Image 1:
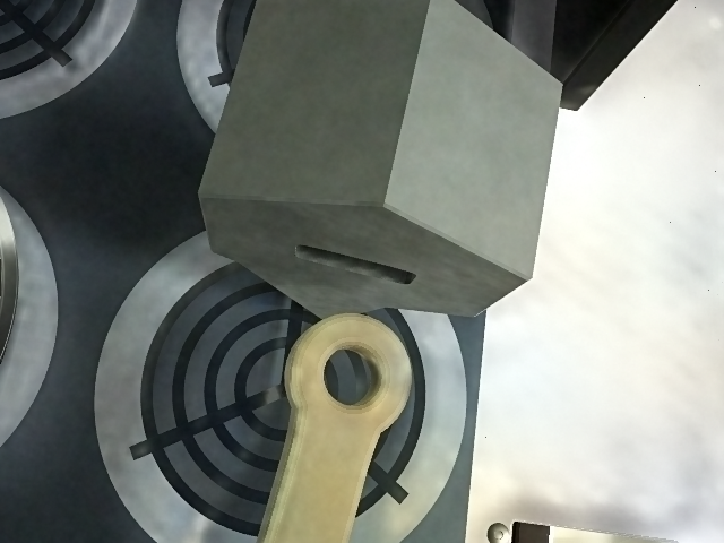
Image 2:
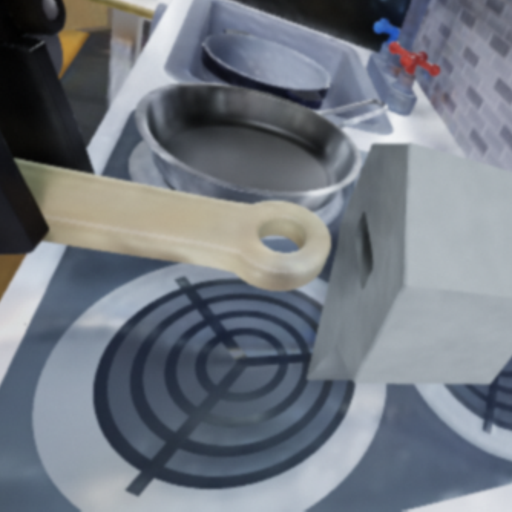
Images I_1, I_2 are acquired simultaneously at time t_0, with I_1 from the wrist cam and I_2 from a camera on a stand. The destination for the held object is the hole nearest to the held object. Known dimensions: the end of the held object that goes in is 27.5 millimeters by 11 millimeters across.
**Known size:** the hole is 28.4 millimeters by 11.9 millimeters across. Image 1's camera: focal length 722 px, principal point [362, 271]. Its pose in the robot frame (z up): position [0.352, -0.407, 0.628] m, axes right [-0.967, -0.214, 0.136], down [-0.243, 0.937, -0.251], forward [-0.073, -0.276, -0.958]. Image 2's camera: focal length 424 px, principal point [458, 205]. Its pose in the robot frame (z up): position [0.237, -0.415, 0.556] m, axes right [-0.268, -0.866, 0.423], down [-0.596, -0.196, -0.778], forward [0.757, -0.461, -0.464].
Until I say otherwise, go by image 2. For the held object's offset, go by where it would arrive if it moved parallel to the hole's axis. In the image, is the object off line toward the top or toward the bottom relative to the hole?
Toward the bottom
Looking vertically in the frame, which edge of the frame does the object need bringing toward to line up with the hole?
The top edge
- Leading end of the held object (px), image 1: [365, 318]
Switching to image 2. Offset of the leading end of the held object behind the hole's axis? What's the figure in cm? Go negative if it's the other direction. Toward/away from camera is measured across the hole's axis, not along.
-0.4
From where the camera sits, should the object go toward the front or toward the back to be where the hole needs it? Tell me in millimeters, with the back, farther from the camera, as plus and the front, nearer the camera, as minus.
+4 mm
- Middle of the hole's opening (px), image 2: [363, 248]
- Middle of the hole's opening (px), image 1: [354, 265]
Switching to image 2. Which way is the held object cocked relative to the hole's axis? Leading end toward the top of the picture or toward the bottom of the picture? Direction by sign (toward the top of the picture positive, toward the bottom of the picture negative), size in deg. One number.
-1
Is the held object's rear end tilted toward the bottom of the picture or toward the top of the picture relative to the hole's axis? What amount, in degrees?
1 degree up
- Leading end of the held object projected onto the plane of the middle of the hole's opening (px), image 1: [376, 270]
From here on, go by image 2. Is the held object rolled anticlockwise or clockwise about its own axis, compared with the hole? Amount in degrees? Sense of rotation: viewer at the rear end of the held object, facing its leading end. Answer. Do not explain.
9 degrees clockwise
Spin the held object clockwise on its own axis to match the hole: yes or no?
No
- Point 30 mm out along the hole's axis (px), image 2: [264, 232]
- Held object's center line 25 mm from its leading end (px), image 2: [238, 237]
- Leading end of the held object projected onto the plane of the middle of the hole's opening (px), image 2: [365, 258]
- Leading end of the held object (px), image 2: [328, 252]
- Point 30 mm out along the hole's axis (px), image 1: [325, 392]
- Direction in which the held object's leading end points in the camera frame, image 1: [0.28, -0.93, 0.26]
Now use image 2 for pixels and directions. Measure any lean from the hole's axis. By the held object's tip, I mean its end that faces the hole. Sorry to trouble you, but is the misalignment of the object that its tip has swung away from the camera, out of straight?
No
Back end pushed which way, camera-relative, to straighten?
Toward the camera.
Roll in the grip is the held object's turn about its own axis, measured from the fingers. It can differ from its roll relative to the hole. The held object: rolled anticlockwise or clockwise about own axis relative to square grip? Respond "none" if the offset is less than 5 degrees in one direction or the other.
Clockwise
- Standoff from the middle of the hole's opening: 1.2 cm
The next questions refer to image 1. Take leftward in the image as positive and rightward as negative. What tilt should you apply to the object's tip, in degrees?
4°
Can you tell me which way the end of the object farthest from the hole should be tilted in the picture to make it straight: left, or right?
Right
